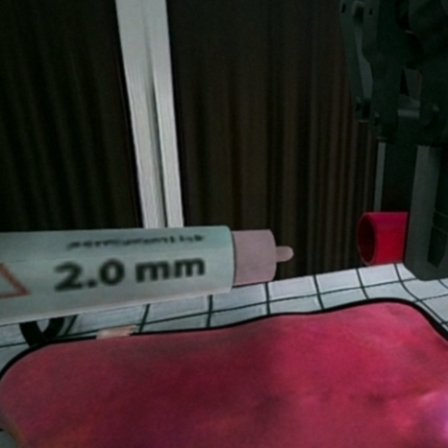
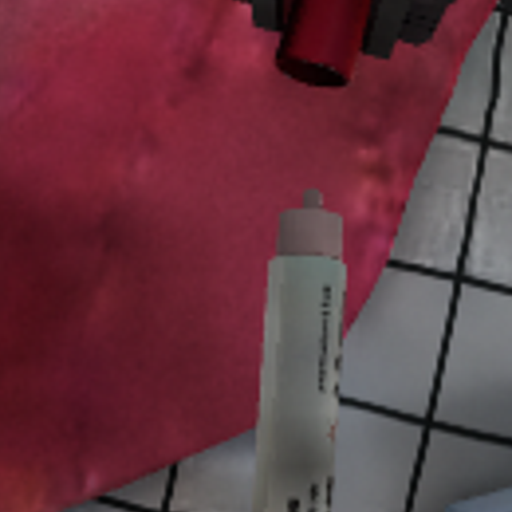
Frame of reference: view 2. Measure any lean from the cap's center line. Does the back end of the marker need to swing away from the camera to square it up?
Yes
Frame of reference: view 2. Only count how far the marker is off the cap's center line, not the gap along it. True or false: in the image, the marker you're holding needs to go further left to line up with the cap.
True
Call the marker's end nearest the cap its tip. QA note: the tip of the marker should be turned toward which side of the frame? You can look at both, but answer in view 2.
Right
